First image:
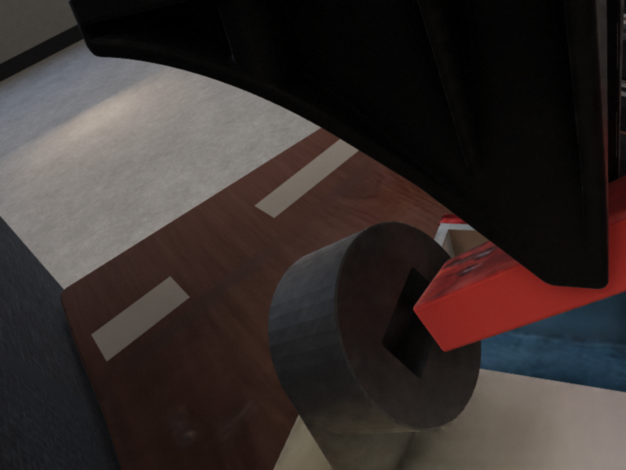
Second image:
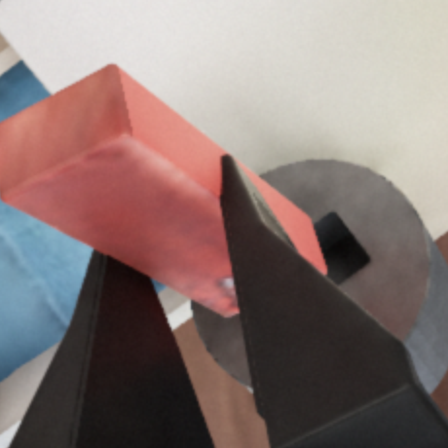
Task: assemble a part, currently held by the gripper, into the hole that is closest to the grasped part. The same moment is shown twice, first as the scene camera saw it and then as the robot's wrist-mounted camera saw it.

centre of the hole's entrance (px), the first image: (416, 320)
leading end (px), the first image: (443, 304)
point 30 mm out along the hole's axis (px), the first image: (506, 298)
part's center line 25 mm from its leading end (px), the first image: (519, 273)
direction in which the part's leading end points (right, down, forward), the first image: [-0.62, 0.40, 0.67]
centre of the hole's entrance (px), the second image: (303, 269)
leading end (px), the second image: (268, 267)
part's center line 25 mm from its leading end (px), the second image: (219, 236)
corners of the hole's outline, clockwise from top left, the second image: (238, 278), (333, 209), (372, 260), (272, 333)
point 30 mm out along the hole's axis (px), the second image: (258, 217)
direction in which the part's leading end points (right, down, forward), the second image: [0.51, 0.43, 0.75]
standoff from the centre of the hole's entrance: 6 mm
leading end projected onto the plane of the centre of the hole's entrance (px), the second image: (277, 277)
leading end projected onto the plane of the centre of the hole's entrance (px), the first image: (427, 308)
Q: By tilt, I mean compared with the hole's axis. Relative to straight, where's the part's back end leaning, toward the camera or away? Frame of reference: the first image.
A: It's leaning away from the camera.
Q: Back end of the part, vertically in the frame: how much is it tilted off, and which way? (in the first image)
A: 6°, up
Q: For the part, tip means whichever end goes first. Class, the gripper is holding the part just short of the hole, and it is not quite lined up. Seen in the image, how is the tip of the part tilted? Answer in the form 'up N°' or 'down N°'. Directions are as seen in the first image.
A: down 6°
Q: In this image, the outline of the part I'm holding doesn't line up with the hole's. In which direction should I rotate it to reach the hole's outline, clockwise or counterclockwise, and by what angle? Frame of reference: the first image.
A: Counterclockwise, 17°.
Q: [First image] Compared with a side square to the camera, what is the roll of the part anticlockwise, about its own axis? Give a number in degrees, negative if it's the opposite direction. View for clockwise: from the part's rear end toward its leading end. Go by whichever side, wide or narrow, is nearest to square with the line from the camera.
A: 21
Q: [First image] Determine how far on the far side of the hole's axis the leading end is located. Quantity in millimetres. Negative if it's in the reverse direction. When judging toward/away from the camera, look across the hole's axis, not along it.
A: 6
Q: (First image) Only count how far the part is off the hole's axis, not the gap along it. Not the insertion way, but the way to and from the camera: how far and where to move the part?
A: 6 mm closer to the camera
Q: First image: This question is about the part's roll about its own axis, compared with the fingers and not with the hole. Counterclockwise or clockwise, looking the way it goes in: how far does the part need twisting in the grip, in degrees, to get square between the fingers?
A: counterclockwise, 5 degrees
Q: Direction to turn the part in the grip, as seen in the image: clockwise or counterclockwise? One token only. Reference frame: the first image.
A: counterclockwise
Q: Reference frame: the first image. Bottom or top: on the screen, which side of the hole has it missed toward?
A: top
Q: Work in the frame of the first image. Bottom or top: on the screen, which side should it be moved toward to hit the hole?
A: bottom
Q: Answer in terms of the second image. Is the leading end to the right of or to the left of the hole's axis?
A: left
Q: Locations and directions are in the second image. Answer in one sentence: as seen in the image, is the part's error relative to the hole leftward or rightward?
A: Its error is leftward.
